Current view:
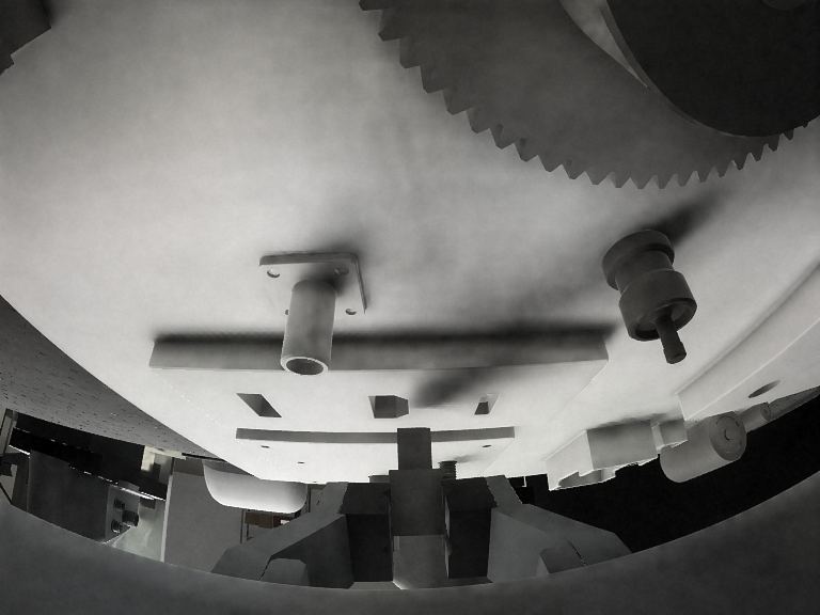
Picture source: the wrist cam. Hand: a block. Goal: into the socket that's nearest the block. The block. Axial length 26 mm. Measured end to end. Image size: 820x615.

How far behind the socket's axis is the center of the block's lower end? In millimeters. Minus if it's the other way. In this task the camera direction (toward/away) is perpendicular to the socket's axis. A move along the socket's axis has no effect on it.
-3.2

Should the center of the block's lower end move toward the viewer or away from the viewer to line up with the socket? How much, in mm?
Away, 3.2 mm

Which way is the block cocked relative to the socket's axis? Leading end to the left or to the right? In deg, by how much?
Left, 1°

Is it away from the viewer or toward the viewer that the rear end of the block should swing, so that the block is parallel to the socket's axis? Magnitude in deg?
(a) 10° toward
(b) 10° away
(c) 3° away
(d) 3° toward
a

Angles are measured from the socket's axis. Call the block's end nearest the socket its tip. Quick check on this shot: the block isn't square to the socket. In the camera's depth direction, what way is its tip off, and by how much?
Toward the camera, 10°

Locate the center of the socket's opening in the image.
(389, 408)

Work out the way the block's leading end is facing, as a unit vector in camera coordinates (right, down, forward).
[-0.03, -0.91, 0.42]

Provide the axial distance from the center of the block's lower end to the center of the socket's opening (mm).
7.7 mm

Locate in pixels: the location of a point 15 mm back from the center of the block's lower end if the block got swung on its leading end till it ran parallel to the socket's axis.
(415, 488)

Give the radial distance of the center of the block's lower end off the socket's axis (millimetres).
7.0 mm
